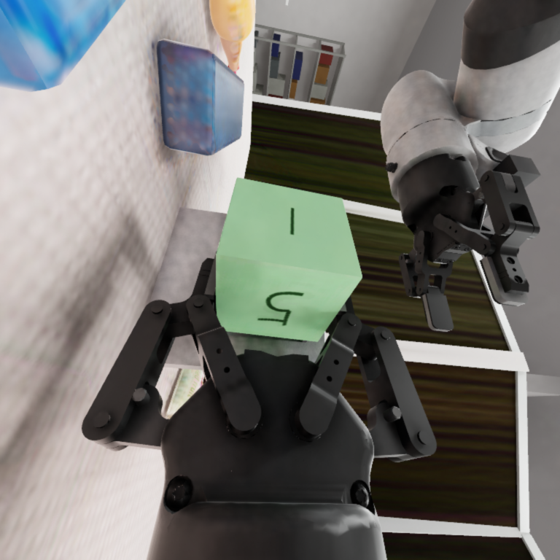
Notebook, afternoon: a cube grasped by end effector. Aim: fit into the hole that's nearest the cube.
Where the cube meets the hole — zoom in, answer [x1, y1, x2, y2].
[180, 160, 430, 410]
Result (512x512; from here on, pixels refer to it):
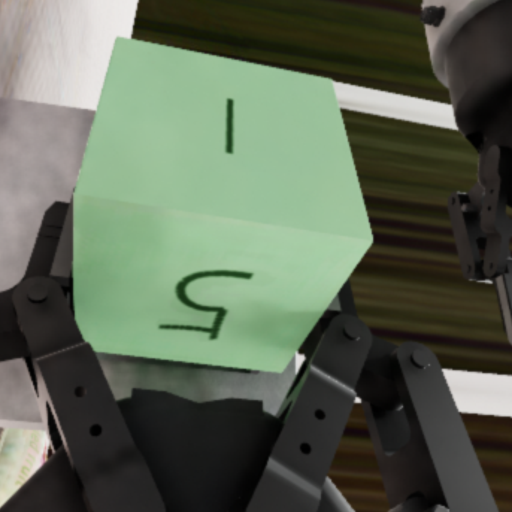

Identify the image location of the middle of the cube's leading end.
(184, 276)

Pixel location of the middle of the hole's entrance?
(171, 275)

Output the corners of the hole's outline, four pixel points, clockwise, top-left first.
(94, 188), (260, 209), (259, 374), (63, 356)

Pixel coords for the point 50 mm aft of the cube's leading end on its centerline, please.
(213, 177)

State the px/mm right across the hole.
2.6

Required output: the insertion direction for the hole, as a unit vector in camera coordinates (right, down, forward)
[-0.13, 0.45, 0.89]

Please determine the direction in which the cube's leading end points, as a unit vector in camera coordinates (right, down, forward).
[-0.20, 0.63, 0.75]

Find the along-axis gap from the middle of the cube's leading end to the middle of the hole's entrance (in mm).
10.7 mm

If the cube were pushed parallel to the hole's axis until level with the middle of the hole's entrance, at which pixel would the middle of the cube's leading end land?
(182, 287)

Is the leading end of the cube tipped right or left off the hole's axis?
Left

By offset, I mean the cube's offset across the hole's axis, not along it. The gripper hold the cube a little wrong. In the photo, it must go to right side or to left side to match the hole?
Left side

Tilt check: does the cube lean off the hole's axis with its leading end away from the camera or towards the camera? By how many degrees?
Towards, 14 degrees

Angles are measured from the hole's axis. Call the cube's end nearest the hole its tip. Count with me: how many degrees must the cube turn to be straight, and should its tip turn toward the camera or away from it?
14 degrees, away from the camera.

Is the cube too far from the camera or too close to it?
Too close to the camera, by 4.0 mm.

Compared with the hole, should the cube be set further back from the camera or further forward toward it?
Further back

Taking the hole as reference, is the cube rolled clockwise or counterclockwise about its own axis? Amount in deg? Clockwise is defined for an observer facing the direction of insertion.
0 degrees

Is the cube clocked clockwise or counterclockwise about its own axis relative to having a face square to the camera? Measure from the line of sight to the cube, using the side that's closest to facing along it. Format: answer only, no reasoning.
Counterclockwise
